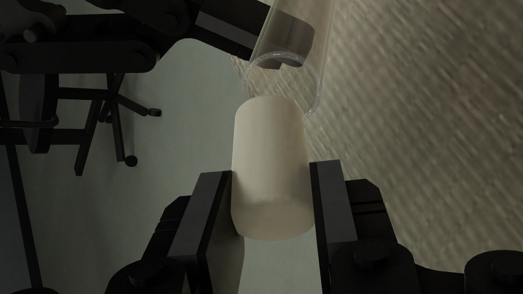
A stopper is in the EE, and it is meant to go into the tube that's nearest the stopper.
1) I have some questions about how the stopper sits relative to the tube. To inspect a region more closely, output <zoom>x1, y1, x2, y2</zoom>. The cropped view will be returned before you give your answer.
<zoom>130, 0, 410, 280</zoom>
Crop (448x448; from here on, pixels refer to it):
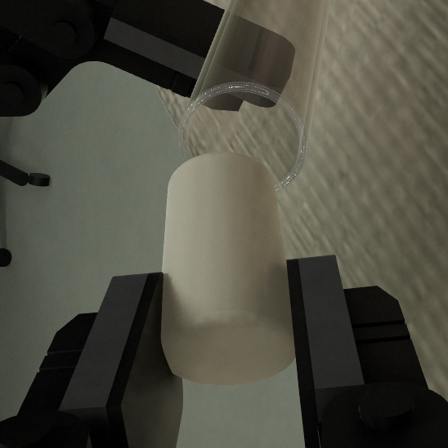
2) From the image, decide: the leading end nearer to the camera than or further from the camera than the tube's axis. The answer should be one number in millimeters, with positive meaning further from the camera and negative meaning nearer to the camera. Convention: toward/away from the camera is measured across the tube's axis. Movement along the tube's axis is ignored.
5.2
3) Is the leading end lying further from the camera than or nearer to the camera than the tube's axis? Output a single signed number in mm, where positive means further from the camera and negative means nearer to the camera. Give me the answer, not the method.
5.2
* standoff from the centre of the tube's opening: 4.0 mm
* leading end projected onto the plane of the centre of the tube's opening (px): (225, 169)
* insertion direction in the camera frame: [0.17, -0.57, 0.80]
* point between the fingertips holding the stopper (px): (232, 350)
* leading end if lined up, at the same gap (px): (238, 157)
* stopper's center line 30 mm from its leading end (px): (228, 356)
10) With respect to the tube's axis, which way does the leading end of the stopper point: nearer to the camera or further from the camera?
nearer
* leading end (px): (221, 183)
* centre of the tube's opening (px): (241, 144)
